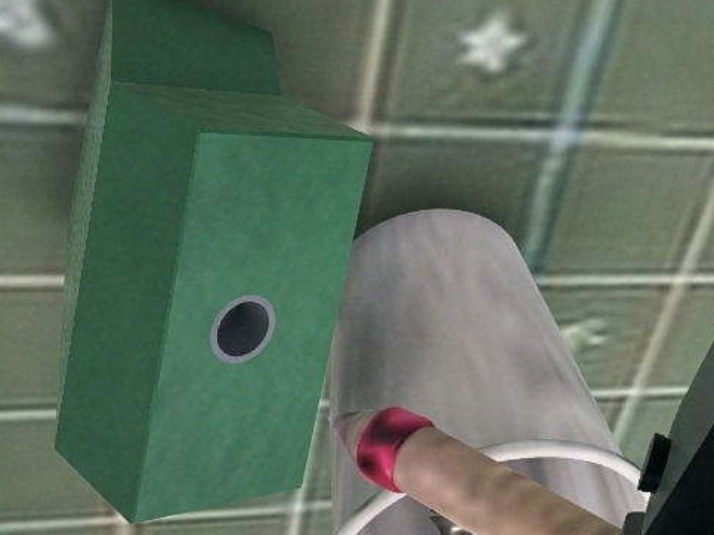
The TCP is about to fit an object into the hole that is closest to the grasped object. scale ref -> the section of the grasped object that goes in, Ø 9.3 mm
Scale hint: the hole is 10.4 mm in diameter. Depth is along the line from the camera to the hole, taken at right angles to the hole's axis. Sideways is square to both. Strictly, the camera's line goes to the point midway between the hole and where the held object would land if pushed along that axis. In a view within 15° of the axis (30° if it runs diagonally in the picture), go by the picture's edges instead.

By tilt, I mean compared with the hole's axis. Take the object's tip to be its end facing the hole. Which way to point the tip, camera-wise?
Away from the camera.

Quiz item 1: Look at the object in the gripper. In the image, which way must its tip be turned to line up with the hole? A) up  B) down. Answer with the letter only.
A

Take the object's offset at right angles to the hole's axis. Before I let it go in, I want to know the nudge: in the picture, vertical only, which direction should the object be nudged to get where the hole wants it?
Up

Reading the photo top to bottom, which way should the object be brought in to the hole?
Toward the top

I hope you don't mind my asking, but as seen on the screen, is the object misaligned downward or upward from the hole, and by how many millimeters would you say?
Downward, 3.4 mm
